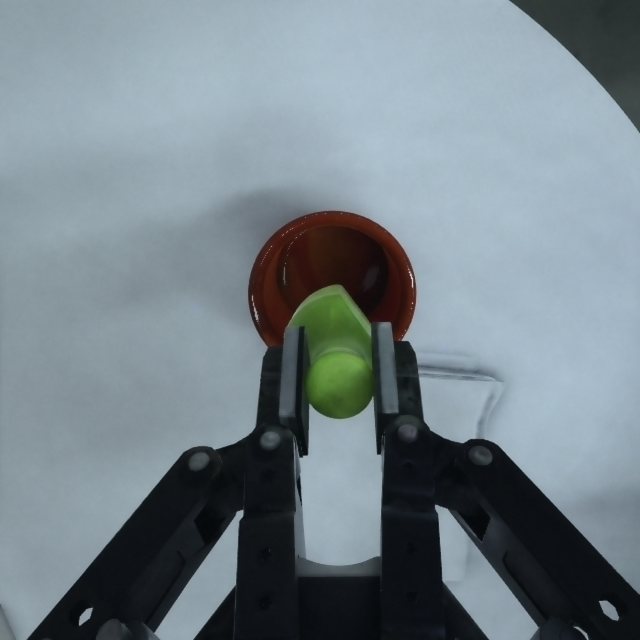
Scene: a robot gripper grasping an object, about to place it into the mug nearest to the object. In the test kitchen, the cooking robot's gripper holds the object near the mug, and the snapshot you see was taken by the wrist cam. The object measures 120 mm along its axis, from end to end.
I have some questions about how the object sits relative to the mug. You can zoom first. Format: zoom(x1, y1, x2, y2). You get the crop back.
zoom(180, 140, 480, 440)
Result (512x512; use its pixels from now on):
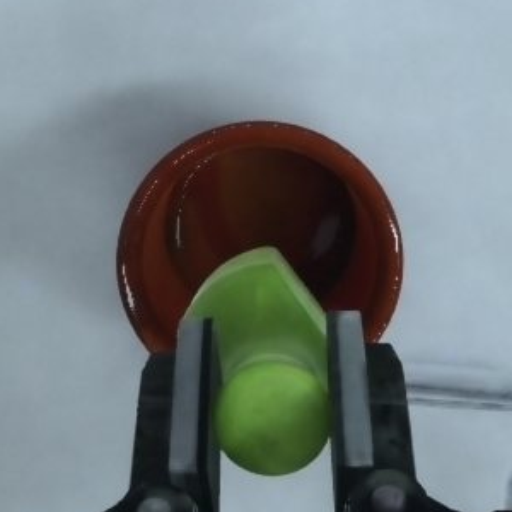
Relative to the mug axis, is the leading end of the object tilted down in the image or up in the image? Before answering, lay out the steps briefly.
Leading end at (270, 299)
50 mm back along its center line: (270, 333)
If it were straight, that would be at (272, 347)
The difference has a component of 14.0 px up in the image
At about 3.76 px/mm, that's 14.0 / 3.76 = 3.7 mm
Its rear end leans asin(3.7 / 50) = 4° that way, so its leading end points down in the image
Final answer: down
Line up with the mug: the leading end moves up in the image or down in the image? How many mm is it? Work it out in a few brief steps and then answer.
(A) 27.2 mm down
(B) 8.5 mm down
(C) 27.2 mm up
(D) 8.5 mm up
Leading end at (270, 299), mug at (258, 269)
Gap along the axis ≈ 5.6 mm
Pushed straight in, it lands at (270, 295)
Its miss has a component of 26.2 px down in the image
Scale that way ≈ 3.08 px/mm
Offset = 26.2 / 3.08 = 8.5 mm
Final answer: D
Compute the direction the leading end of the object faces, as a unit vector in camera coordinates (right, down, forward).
[0.04, -0.18, 0.98]
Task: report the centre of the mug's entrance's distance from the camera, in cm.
27.1 cm
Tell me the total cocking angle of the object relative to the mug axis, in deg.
4
